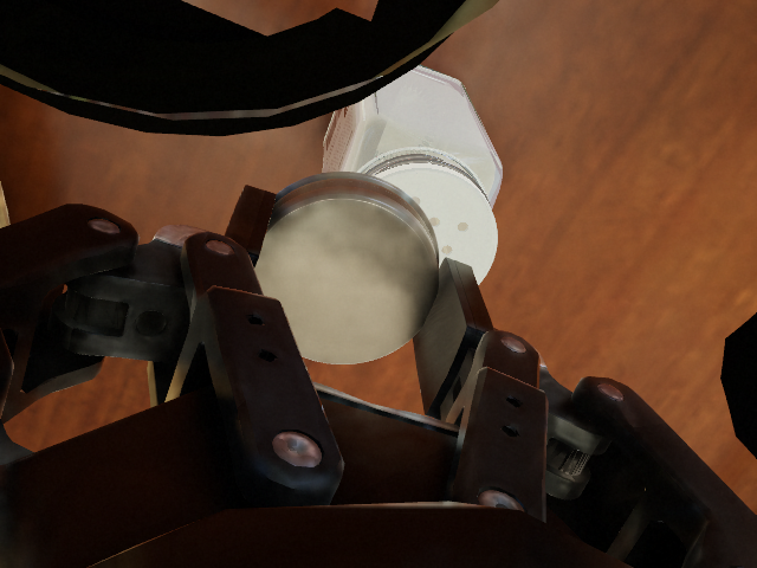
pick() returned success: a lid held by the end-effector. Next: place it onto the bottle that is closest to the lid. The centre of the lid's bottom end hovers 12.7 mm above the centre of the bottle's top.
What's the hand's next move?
Shift the lid 19 mm right and 4 mm away from the camera. Then guide it straight on.
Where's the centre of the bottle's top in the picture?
[418, 245]
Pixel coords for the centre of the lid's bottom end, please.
[342, 261]
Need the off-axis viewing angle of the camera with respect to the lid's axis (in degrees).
27°
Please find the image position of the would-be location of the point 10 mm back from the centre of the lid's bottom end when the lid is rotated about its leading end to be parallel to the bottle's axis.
[343, 281]
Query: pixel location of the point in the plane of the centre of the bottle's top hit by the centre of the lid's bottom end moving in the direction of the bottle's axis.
[342, 237]
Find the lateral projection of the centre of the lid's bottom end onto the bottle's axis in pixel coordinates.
[423, 269]
